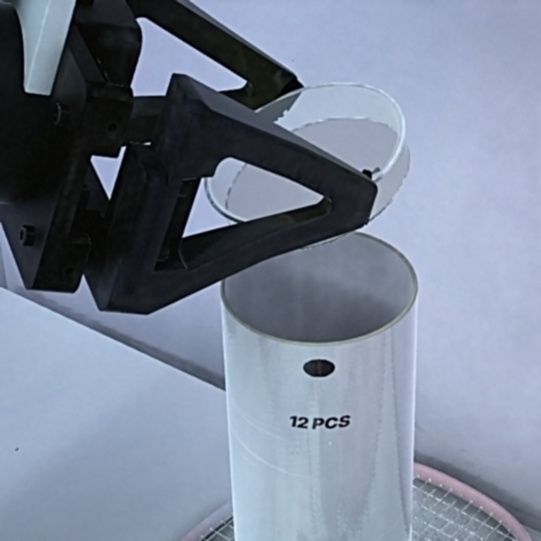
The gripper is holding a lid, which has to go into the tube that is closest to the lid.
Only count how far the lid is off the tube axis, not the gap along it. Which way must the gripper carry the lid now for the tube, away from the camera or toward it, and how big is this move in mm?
Away from the camera, 0.9 mm.
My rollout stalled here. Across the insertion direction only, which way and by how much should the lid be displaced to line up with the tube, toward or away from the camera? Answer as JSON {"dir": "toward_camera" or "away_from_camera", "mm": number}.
{"dir": "away_from_camera", "mm": 0.9}
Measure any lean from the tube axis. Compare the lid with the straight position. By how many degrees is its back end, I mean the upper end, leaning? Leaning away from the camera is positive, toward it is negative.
-6.3°
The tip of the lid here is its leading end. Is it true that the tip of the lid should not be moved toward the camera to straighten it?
No
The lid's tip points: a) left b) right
b
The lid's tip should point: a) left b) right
a
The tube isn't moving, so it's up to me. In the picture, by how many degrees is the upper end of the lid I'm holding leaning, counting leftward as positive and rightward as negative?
17.9°
